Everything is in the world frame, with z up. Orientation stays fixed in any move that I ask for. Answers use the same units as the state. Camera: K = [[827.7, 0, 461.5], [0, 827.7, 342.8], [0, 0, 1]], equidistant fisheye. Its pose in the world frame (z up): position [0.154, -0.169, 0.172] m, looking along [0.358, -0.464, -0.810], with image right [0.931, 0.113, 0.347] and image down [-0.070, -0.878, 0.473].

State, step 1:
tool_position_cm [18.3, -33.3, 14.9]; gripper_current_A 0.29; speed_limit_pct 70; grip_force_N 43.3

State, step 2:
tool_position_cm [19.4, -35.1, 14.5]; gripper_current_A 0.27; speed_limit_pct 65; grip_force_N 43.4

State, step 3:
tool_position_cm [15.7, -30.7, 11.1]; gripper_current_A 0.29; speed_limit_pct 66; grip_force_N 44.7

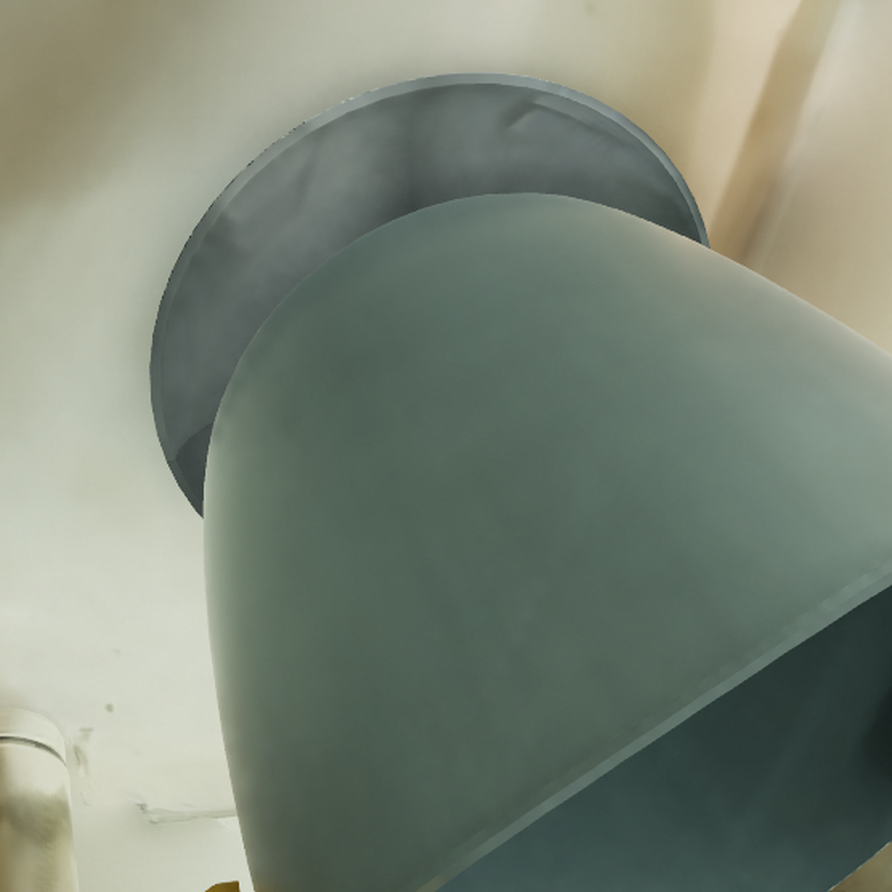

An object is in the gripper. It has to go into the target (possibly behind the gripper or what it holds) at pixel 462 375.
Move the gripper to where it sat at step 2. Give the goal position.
[19.4, -35.1, 14.5]

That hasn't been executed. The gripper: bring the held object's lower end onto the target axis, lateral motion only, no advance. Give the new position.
[15.6, -29.1, 11.1]

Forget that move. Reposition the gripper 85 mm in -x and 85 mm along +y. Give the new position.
[7.2, -22.2, 11.1]

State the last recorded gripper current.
0.29 A
